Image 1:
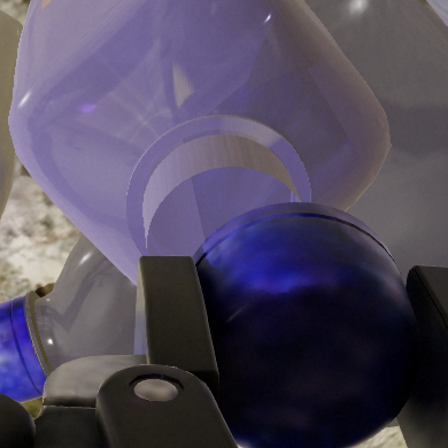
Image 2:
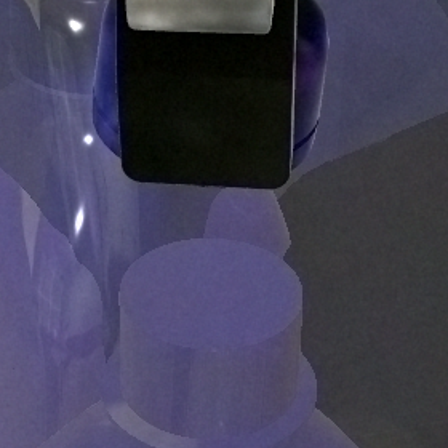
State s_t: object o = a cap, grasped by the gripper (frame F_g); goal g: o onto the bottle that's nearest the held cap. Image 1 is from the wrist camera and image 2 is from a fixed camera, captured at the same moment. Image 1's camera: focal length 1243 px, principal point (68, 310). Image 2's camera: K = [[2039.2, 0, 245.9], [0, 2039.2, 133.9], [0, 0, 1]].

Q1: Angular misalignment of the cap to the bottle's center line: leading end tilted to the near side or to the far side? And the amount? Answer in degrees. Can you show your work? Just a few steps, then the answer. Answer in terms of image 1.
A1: If it were straight, the cap would be seen about 27° from end-on
It's seen about 32° from end-on
Its back end leans 32 - 27 = 5° to the far side, so its leading end points to the near side
Answer: 5° to the near side

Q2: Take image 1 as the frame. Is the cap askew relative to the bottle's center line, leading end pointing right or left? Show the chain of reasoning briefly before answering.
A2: Leading end at (288, 300)
10 mm back along its center line: (297, 338)
If it were straight, that would be at (299, 332)
The difference has a component of 3.9 px left
At about 7.63 px/mm, that's 3.9 / 7.63 = 0.5 mm
Its back end leans asin(0.5 / 10) = 3° that way, so its leading end points right
Answer: Right

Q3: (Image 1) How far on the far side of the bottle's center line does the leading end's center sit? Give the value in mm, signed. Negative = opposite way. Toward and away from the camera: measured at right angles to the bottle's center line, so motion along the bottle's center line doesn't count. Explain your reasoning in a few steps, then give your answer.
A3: Image 1: leading end at (288, 300), bottle at (228, 244)
Image 2: leading end at (203, 122), bottle at (211, 291)
Let g be the gap along the axis, d the offset away from image 1's camera, and s the offset to the right in image 1
s ≈ 5.9 mm
In image 1 it looks 9.7 mm out along the axis: 0.41 g + 0.91 d - 0.03 s = 9.7
In image 2 it looks 23.0 mm out along the axis: 0.8 g + 0.17 d + 0.57 s = 23.0
Solving: g = 24.6 mm, d = -0.2 mm
Answer: -0.2
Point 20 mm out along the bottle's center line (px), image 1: (243, 299)
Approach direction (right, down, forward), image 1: [0.01, -0.44, 0.90]
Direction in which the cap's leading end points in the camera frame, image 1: [0.03, -0.52, 0.85]
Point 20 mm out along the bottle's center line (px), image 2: (215, 173)
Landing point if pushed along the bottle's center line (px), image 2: (199, 267)
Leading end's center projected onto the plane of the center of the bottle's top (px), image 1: (264, 232)
